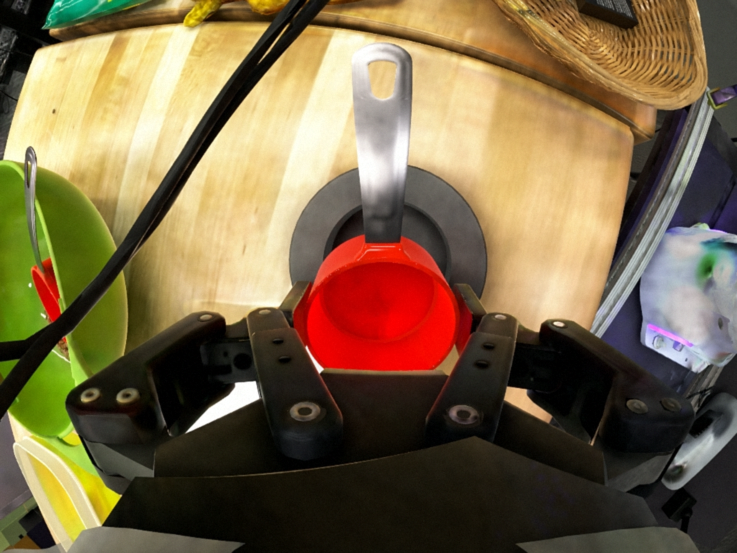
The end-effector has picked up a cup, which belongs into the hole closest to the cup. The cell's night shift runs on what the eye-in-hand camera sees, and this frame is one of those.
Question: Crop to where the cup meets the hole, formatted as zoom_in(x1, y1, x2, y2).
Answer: zoom_in(190, 80, 500, 390)
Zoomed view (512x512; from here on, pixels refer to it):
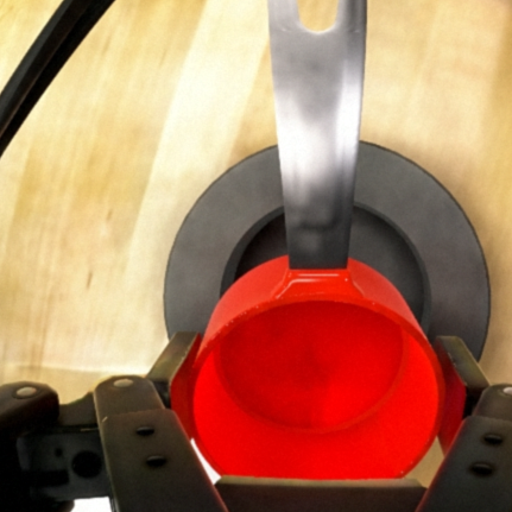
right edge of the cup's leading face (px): (414, 346)
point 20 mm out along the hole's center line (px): (320, 312)
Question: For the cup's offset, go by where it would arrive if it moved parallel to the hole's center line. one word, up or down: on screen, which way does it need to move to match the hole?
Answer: up
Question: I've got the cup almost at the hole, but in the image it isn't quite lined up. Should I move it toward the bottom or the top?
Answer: top
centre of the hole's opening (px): (324, 304)
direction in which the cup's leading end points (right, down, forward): [-0.01, -0.43, 0.90]
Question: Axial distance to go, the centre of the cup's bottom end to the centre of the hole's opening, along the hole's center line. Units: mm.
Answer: Unclear from nearly end-on: probably 1 to 19 mm. A side view would settle it.
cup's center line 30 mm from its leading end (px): (316, 410)
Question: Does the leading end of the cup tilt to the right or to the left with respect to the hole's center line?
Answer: left
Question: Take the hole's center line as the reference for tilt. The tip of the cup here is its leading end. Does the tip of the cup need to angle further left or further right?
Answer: Further right
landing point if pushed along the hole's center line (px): (314, 344)
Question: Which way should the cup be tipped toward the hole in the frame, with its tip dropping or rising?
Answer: dropping
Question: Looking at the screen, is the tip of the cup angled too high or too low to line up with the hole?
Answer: Too high
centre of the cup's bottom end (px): (311, 351)
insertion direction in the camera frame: [0.11, -0.13, 0.99]
